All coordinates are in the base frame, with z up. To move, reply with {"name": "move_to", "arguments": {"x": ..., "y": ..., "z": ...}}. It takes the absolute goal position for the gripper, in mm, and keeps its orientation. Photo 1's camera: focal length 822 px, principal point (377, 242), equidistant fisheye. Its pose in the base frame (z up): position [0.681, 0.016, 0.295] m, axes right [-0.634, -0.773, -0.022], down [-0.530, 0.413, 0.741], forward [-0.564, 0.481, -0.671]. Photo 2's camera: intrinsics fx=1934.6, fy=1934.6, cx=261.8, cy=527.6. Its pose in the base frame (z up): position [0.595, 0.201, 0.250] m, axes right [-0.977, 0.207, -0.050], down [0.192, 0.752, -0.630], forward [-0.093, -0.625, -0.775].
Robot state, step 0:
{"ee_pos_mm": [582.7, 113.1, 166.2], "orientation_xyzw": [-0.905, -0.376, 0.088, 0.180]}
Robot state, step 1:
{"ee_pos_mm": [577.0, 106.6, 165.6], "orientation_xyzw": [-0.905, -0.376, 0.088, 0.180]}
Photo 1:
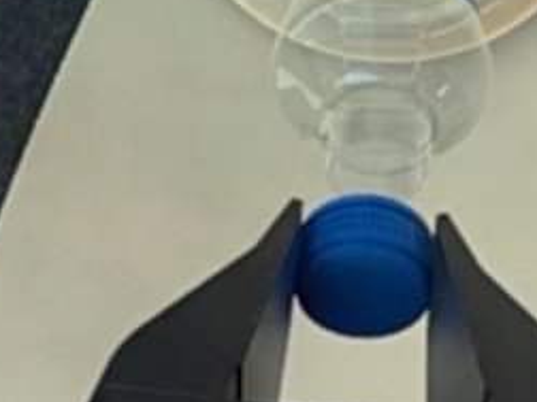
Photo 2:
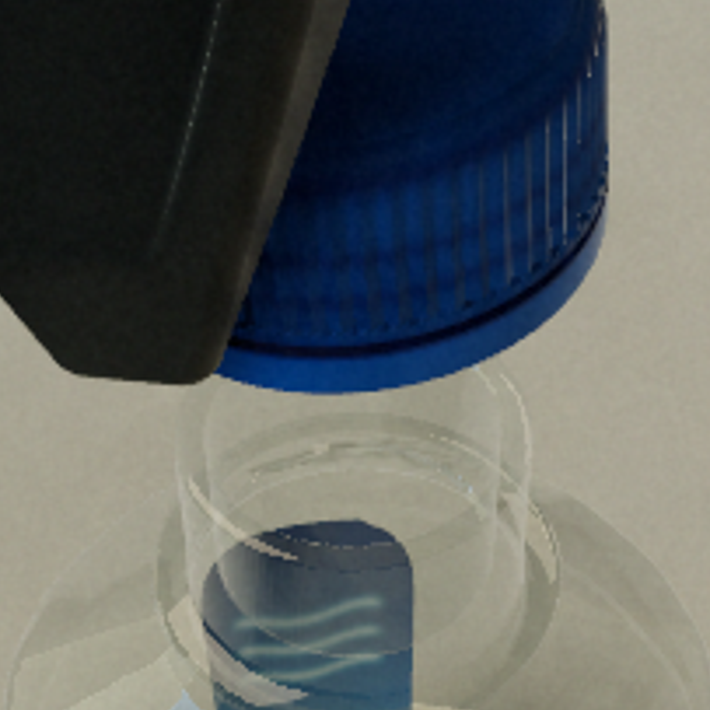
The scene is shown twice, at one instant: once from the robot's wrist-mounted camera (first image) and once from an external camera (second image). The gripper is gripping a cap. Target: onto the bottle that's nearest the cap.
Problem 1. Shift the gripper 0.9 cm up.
{"name": "move_to", "arguments": {"x": 577.0, "y": 106.6, "z": 174.6}}
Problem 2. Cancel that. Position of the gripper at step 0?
[582.7, 113.1, 166.2]
